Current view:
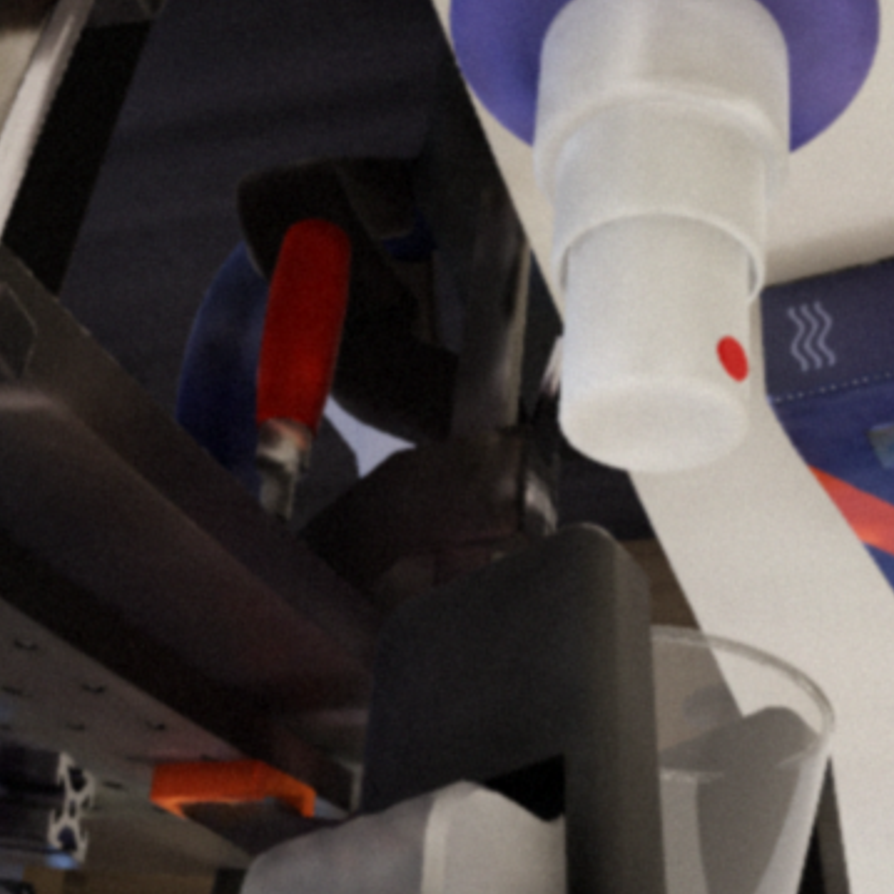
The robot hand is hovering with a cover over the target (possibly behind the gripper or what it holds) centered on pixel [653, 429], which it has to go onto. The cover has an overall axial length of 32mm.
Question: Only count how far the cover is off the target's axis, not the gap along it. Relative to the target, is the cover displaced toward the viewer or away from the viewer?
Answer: Toward the viewer
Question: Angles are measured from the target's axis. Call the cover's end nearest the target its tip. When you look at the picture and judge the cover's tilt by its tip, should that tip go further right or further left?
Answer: The tip should go further left.
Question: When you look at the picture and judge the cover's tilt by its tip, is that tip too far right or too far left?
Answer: The tip is too far right.
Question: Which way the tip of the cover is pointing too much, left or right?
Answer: It points too much to the right.
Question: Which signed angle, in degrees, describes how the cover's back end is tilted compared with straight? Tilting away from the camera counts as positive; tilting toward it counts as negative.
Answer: -8°
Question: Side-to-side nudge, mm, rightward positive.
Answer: -2.1 mm
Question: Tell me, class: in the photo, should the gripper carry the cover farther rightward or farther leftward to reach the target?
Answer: It should carry it farther leftward.
